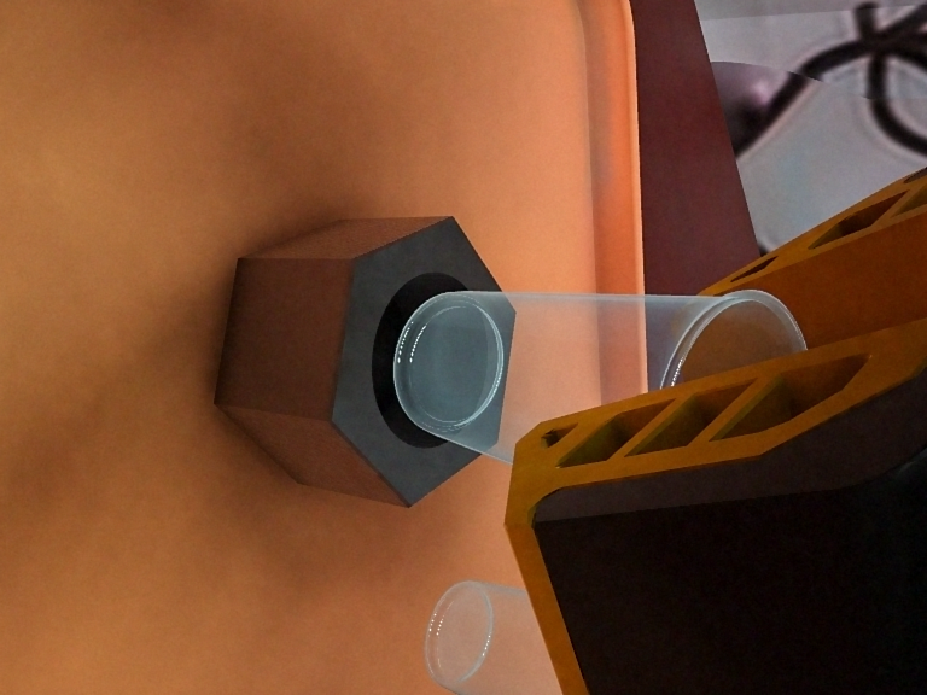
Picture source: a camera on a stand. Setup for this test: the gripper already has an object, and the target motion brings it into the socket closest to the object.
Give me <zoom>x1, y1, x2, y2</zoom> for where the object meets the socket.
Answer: <zoom>180, 110, 690, 620</zoom>
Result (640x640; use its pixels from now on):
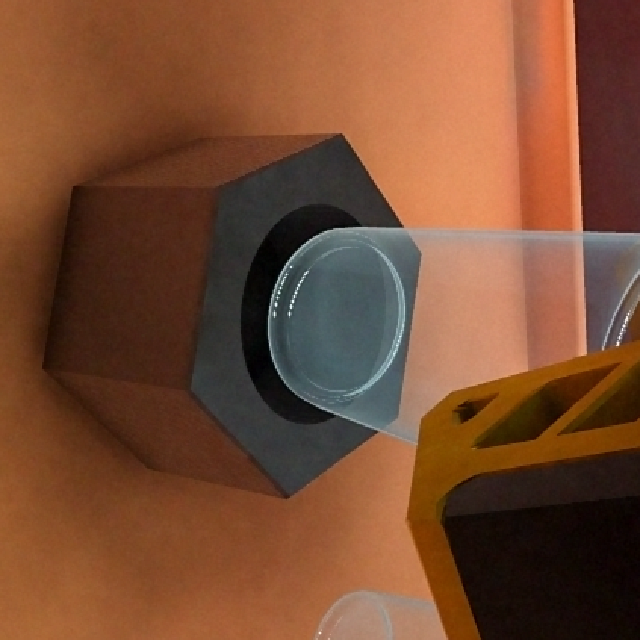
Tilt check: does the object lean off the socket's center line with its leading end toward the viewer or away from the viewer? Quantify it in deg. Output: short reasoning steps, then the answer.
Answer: If it were straight, the object would be seen about 50° from end-on
It's seen about 41° from end-on
Its tail end leans 50 - 41 = 9° toward the viewer, so its leading end points away from the viewer
Final answer: 9 degrees away
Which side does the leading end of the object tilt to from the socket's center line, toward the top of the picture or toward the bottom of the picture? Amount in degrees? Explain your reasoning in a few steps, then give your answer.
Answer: Leading end at (339, 317)
30 mm back along its center line: (513, 352)
If it were straight, that would be at (541, 336)
The difference has a component of 18.2 px toward the bottom of the picture
At about 8.87 px/mm, that's 18.2 / 8.87 = 2.1 mm
Its tail end leans asin(2.1 / 30) = 4° that way, so its leading end points toward the top of the picture
Final answer: 4 degrees up
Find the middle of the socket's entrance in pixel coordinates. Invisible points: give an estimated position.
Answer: (318, 314)
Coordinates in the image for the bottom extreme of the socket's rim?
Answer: (308, 424)
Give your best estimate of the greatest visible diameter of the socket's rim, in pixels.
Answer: 221
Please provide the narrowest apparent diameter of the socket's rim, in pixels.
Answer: 144
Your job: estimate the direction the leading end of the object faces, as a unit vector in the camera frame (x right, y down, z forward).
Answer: [-0.65, -0.12, 0.75]
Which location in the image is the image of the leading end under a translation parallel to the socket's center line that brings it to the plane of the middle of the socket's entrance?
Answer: (317, 315)
